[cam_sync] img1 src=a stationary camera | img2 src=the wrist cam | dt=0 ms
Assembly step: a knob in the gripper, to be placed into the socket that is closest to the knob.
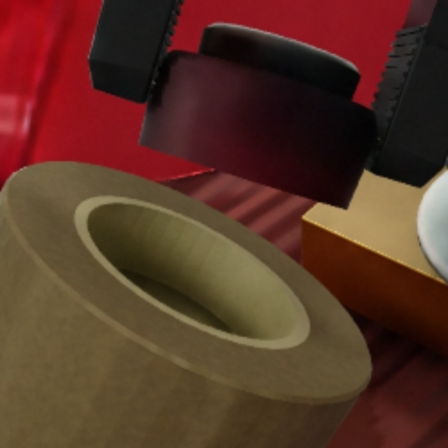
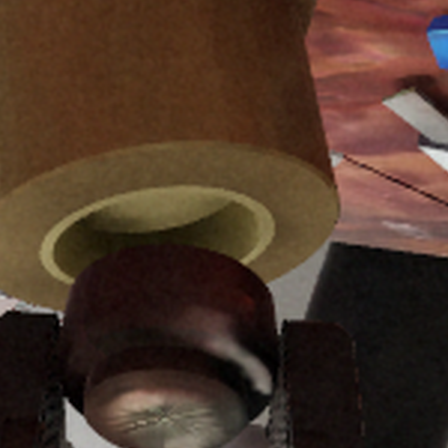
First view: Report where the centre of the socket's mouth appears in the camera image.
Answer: [194, 267]

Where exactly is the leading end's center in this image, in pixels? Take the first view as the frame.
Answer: [241, 176]

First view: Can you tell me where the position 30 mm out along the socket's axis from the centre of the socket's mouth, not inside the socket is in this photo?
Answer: [308, 63]

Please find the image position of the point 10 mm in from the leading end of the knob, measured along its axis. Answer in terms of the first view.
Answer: [265, 102]

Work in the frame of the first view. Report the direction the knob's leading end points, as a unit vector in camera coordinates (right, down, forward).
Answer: [-0.29, 0.94, 0.17]

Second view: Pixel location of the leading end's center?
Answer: [170, 312]

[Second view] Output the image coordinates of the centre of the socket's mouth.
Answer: [157, 246]

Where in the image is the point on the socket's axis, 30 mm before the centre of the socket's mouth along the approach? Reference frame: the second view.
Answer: [185, 443]

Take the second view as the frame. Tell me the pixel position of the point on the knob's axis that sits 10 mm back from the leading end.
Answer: [167, 372]

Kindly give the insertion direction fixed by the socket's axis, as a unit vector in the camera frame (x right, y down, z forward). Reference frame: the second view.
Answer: [-0.12, -0.93, 0.35]

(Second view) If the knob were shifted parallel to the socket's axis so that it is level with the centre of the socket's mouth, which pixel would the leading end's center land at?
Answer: [159, 231]

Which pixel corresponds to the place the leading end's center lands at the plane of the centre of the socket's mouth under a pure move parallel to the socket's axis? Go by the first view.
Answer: [198, 255]

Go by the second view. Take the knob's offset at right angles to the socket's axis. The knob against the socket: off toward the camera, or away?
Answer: toward the camera

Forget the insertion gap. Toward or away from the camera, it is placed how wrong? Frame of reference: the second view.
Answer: Too much toward the camera

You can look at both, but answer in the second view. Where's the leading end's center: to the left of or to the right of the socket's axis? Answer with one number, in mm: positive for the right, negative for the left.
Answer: 0.5

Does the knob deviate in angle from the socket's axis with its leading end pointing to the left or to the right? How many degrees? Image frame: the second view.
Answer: 8.7° right

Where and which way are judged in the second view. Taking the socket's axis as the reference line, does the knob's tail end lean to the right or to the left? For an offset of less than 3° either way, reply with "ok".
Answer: left

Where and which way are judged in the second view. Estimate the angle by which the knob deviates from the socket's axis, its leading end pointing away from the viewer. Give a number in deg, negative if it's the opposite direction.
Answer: 16.3
